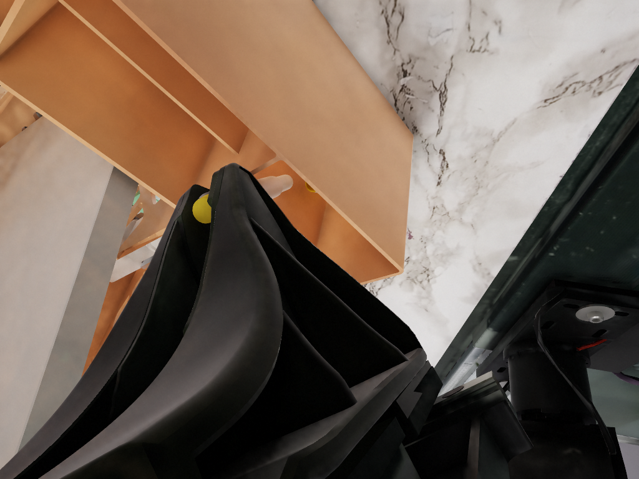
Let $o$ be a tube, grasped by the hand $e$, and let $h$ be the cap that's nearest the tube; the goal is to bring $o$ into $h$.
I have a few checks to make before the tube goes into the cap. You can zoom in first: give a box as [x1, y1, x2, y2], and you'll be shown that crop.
[200, 120, 330, 250]
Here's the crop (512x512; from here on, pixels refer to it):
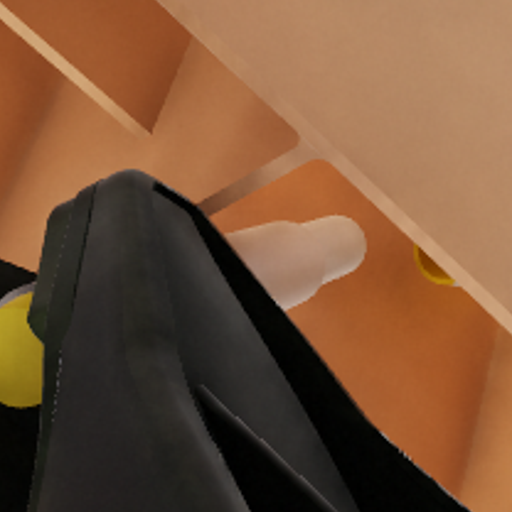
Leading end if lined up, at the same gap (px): (359, 249)
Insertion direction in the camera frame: [0.41, -0.12, 0.90]
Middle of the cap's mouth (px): (444, 249)
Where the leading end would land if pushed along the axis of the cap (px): (423, 245)

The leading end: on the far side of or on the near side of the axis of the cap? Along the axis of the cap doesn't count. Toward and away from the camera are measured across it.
Far side

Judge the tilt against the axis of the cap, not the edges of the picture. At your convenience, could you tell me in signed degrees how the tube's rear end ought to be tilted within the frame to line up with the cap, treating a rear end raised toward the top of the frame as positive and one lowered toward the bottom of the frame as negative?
+5°

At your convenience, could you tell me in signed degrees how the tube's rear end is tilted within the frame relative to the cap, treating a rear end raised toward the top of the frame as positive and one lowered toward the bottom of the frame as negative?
-5°
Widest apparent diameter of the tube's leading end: 60 px
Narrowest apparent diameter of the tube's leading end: 57 px
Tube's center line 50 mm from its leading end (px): (221, 285)

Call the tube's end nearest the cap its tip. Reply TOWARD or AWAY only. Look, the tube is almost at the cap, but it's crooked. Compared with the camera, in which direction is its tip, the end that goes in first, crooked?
AWAY

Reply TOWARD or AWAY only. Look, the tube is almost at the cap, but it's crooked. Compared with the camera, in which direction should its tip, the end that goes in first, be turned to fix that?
TOWARD
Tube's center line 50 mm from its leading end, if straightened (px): (95, 243)
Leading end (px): (337, 245)
